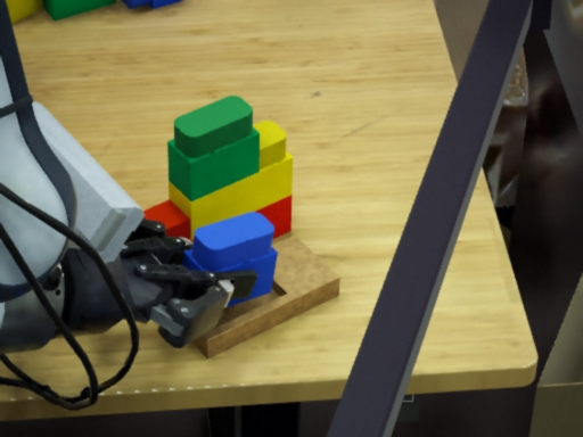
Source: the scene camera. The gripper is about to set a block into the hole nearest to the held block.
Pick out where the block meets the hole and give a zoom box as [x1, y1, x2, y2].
[100, 170, 320, 390]
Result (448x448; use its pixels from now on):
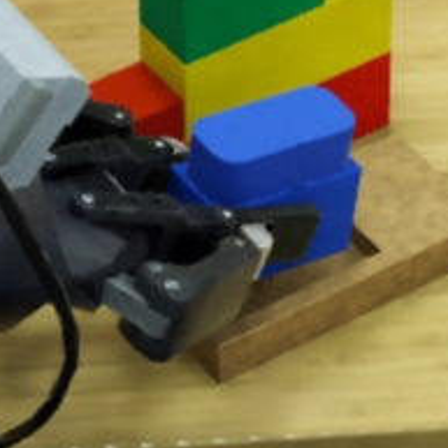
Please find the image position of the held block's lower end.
[254, 248]
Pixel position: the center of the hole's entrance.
[284, 260]
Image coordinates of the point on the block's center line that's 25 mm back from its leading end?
[262, 195]
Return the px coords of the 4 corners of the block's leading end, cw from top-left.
[158, 247], [301, 200], [349, 249], [205, 297]
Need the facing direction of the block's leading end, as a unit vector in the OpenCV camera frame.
[-0.14, 0.79, 0.59]
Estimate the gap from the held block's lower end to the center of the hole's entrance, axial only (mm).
12.6 mm
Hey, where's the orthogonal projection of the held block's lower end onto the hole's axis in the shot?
[284, 235]
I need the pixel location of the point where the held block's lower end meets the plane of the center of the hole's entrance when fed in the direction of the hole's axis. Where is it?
[254, 273]
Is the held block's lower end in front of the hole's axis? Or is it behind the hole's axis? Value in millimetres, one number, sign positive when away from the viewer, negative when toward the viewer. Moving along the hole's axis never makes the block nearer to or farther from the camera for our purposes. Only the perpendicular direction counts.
-7.0
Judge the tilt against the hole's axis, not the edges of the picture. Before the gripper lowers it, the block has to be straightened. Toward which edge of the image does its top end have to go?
Left
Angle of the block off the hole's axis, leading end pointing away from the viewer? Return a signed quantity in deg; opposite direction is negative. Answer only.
-4
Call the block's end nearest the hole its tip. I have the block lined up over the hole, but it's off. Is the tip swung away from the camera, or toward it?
Toward the camera.
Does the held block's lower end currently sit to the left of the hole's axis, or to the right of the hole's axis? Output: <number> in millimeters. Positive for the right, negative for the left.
-11.0
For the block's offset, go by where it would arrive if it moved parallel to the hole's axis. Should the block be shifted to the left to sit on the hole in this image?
No
